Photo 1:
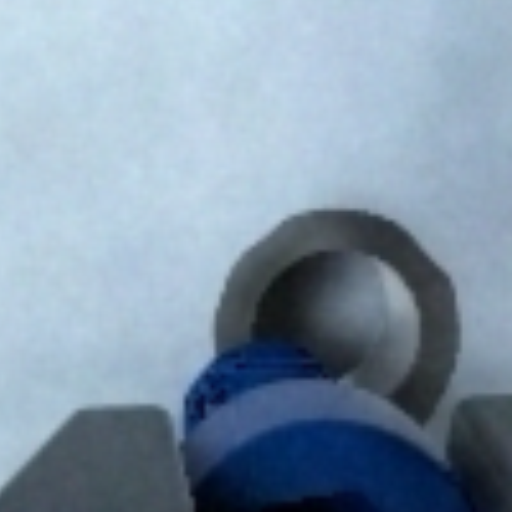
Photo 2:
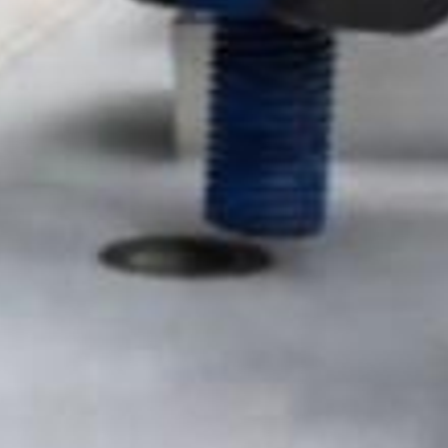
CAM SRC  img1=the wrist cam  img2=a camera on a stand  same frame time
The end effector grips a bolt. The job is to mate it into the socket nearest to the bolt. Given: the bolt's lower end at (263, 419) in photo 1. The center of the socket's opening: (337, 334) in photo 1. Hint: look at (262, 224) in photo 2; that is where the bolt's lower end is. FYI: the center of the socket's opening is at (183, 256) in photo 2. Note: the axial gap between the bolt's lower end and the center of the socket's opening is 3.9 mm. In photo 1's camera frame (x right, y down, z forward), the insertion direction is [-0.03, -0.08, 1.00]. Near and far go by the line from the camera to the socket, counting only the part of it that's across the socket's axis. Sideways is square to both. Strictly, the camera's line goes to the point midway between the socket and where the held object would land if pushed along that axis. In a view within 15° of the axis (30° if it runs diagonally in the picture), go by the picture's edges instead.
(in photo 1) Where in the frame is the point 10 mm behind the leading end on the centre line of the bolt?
(283, 467)
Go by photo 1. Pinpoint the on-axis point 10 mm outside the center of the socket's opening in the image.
(373, 366)
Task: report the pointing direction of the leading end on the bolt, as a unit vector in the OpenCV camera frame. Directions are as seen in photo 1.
[0.02, -0.12, 0.99]
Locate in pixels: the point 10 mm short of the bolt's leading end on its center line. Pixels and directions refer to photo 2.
(267, 118)
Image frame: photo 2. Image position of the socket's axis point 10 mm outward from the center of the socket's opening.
(178, 155)
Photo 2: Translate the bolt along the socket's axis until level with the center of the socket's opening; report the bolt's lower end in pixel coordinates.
(263, 264)
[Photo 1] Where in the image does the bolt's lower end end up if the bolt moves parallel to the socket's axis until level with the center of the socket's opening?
(253, 405)
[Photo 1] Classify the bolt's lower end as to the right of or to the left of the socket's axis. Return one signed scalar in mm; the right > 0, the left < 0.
-4.3
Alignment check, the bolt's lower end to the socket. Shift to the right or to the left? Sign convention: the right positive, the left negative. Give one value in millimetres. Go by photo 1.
4.3
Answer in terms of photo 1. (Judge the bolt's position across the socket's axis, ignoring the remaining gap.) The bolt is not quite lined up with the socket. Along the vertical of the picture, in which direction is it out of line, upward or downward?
Downward
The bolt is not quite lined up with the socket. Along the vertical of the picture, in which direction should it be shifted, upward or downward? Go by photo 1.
Upward
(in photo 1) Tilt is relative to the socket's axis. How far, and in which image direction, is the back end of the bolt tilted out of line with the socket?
3° to the left
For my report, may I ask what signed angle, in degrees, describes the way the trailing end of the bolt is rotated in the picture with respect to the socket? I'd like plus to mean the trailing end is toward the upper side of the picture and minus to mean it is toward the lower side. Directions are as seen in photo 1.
-2°
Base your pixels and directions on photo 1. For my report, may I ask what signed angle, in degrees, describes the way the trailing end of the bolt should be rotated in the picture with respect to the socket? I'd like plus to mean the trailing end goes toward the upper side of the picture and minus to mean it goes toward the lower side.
+2°
